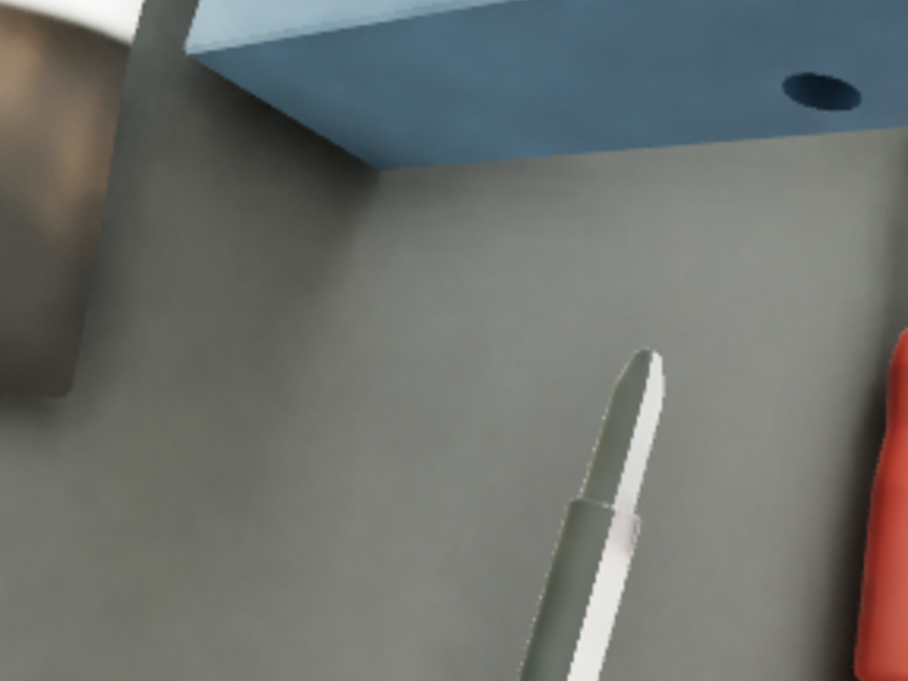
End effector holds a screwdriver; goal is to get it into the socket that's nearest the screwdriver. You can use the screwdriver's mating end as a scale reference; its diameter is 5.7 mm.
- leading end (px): (649, 351)
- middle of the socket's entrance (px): (821, 92)
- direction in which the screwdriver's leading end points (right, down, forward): [0.28, -0.94, 0.20]
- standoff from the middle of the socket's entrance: 23.6 mm
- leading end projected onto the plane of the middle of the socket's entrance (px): (717, 77)
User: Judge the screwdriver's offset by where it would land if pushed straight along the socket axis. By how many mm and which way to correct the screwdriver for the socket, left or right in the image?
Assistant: 8.4 mm right
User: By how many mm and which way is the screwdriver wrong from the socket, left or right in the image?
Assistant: 8.4 mm left
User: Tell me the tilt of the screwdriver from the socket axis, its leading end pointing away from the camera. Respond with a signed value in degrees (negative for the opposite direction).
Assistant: -4
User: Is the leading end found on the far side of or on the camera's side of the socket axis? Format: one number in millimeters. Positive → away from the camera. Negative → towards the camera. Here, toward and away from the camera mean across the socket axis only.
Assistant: 1.6
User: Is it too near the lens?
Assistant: No
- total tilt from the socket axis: 4 degrees
